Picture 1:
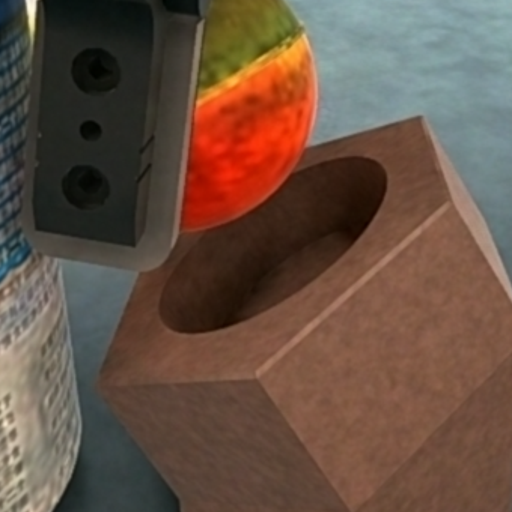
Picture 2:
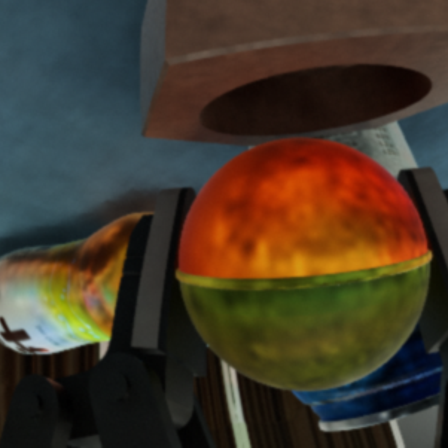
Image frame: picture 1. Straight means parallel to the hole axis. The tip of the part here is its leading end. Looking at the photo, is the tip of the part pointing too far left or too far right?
It's pointing too far left.
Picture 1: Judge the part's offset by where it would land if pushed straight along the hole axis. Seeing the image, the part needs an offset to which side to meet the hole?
The right
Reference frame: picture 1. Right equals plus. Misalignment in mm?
-1.7 mm
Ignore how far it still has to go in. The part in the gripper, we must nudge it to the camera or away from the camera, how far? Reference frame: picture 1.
To the camera, 6.0 mm.
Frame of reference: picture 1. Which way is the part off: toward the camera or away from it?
Away from the camera, 6.0 mm.
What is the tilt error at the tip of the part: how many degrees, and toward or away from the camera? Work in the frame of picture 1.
3° toward the camera
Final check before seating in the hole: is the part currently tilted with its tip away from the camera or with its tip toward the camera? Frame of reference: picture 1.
It is tilted with its tip 3° toward the camera.
